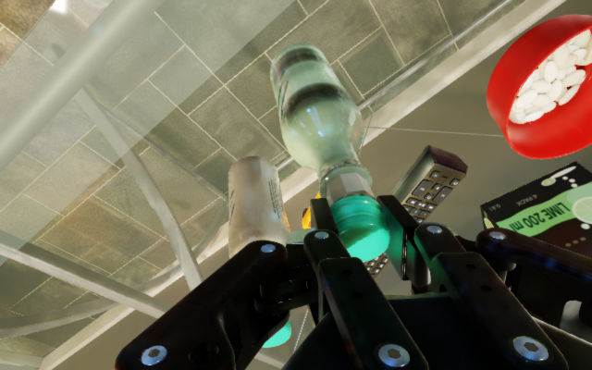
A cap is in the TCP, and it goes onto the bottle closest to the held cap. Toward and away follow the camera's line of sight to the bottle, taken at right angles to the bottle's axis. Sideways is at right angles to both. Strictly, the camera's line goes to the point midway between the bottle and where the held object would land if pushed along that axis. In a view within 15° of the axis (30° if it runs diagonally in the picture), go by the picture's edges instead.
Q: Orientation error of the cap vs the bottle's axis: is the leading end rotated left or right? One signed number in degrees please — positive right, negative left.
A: 6

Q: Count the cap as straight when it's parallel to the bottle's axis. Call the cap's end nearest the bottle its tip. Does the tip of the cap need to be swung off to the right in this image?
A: No.

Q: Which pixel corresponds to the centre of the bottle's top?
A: (353, 207)

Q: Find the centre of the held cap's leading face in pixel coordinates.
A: (353, 216)

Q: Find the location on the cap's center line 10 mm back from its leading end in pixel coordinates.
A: (357, 233)

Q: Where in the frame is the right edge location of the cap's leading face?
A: (381, 207)

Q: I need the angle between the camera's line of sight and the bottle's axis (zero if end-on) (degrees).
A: 46

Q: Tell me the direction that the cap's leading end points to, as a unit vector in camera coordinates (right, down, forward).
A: [-0.06, -0.65, 0.76]

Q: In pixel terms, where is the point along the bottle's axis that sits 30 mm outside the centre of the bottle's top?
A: (374, 258)

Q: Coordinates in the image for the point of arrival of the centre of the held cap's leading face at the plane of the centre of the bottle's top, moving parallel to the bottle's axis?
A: (350, 208)

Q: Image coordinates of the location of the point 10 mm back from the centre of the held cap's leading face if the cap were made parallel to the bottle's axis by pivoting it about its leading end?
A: (359, 232)
